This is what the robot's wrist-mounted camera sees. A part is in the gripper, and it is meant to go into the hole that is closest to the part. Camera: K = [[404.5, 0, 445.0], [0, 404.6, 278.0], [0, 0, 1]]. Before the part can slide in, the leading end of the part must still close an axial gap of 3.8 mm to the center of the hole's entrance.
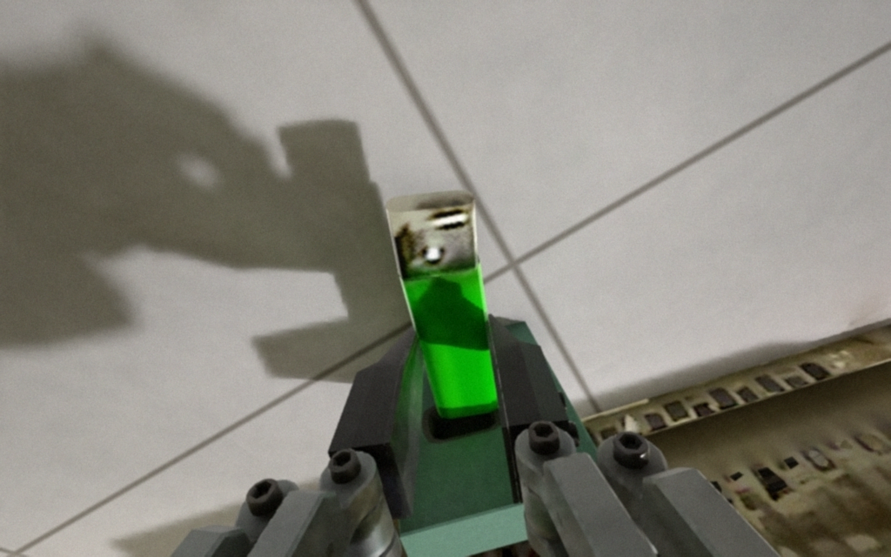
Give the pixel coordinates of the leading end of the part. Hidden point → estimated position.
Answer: (468, 402)
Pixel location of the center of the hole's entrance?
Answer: (462, 417)
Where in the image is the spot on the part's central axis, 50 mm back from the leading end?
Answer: (446, 293)
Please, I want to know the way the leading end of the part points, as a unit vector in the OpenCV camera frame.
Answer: [0.16, 0.82, 0.54]
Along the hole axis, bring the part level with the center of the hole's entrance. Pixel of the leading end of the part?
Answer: (469, 408)
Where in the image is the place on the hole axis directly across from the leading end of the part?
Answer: (460, 410)
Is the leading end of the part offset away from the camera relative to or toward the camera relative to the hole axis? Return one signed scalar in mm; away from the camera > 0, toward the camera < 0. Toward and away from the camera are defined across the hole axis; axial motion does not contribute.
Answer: 3.2
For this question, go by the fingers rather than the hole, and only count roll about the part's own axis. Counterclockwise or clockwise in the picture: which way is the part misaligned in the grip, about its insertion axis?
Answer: counterclockwise
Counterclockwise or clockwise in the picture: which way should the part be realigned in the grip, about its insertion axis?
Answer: clockwise
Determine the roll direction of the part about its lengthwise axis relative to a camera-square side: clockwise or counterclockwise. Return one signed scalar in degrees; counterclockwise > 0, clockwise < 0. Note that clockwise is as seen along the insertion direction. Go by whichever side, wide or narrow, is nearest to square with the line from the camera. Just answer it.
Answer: -3
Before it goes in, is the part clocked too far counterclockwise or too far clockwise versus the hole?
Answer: clockwise
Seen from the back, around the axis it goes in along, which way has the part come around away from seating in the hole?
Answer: Clockwise
